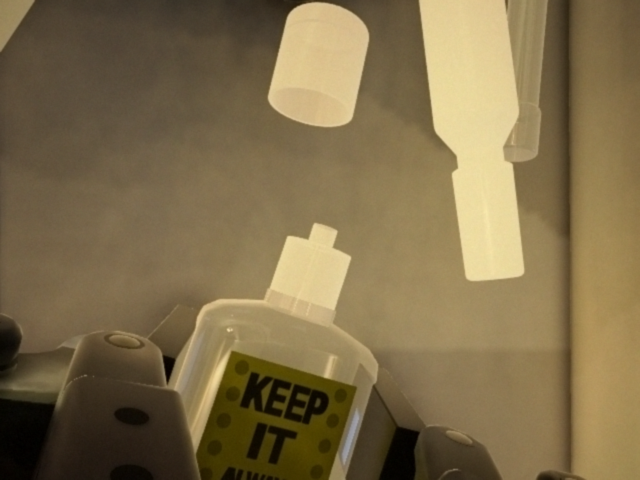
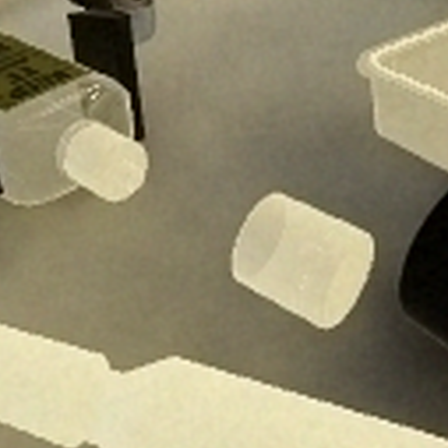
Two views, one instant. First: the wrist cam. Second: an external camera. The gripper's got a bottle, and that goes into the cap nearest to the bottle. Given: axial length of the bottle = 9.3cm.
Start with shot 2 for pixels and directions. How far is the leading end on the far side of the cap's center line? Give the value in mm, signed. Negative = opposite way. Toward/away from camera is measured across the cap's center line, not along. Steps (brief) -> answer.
Shot 2: leading end at (135, 178), cap at (261, 238)
Shot 1: leading end at (325, 227), cap at (310, 107)
Let g be the gap along the axis, d the offset away from shot 2's camera, and s the offset downward in shot 2
s ≈ 1.0 mm
In shot 2 it looks 33.2 mm out along the axis: 0.9 g - 0.43 d = 33.2
In shot 1 it looks 9.9 mm across the axis (right is positive): -0.8 d + 0.6 s = 9.9
Solving: g = 31.3 mm, d = -11.6 mm
=> -11.6
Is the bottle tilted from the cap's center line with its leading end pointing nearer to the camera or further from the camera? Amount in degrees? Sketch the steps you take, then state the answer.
Leading end at (135, 178)
50 mm back along its center line: (24, 116)
If it were straight, that would be at (7, 113)
The difference has a component of 14.8 px further from the camera
At about 2.69 px/mm, that's 14.8 / 2.69 = 5.5 mm
Its tail end leans asin(5.5 / 50) = 6° that way, so its leading end points nearer to the camera
=> 6° nearer
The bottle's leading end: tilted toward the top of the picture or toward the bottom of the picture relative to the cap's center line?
Down
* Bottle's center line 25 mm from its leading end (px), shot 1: (292, 328)
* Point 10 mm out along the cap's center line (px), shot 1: (302, 143)
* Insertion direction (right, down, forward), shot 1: [0.21, -0.97, 0.16]
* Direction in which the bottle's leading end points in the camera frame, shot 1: [0.31, -0.94, 0.12]
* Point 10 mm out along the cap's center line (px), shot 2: (227, 220)
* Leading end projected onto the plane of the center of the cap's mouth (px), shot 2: (238, 231)
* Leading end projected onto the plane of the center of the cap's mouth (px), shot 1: (351, 107)
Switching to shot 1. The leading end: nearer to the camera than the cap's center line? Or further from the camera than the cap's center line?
Nearer
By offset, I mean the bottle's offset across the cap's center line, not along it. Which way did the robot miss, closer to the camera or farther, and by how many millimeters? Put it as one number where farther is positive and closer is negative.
-5.8 mm
